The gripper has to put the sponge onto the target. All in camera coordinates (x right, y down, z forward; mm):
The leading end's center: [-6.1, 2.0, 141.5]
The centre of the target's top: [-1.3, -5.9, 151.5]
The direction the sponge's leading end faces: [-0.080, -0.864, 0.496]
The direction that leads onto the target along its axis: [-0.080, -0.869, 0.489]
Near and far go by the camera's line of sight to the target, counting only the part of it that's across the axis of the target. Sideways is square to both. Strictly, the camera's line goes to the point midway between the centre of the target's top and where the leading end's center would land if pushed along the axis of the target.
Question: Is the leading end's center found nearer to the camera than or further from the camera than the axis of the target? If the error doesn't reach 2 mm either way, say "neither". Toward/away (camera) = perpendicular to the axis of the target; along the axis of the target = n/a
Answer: nearer
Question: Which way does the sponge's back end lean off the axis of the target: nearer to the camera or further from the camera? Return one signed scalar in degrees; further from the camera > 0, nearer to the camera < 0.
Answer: -1
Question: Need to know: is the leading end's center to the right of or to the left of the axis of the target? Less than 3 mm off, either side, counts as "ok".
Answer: left
